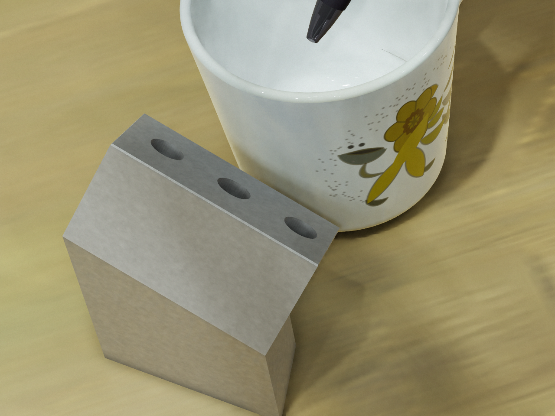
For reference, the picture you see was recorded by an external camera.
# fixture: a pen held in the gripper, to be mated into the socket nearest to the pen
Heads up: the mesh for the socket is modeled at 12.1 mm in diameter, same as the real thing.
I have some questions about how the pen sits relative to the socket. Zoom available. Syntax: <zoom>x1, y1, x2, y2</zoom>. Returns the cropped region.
<zoom>80, 0, 400, 320</zoom>
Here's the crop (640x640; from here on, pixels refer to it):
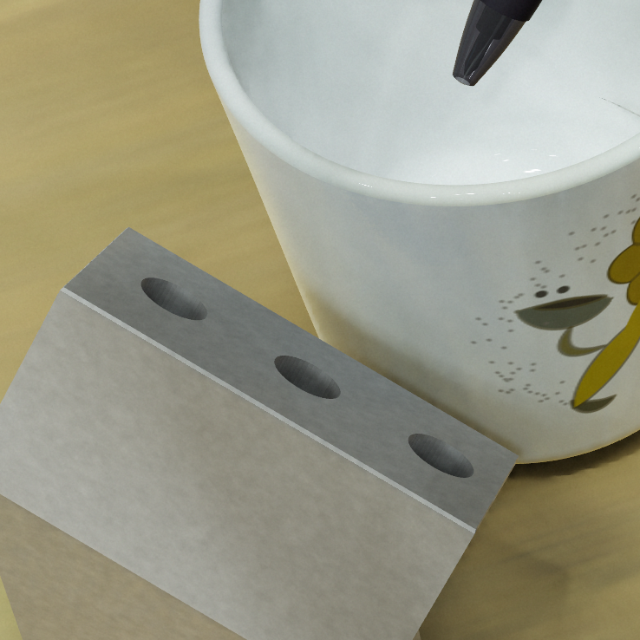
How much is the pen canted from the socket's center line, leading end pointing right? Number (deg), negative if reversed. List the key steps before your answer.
Leading end at [462, 81]
10 mm back along its center line: [491, 27]
If it were straight, that would be at [492, 27]
The difference has a component of 1.5 px left
At about 6.36 px/mm, that's 1.5 / 6.36 = 0.2 mm
Its back end leans asin(0.2 / 10) = 1° that way, so its leading end points right
Answer: 1
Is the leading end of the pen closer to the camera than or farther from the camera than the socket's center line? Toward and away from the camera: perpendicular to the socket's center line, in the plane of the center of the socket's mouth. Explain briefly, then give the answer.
Leading end at [462, 81], socket at [307, 377]
Gap along the axis ≈ 55.5 mm
Pushed straight in, it lands at [303, 366]
Its miss has a component of 7.6 px farther from the camera
Scale that way ≈ 2.25 px/mm
Offset = 7.6 / 2.25 = 3.4 mm
Answer: farther
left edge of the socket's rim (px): [274, 358]
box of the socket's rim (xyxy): [274, 355, 340, 398]
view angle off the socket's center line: 68 degrees
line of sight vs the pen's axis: 73 degrees
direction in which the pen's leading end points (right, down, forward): [-0.44, 0.82, 0.38]
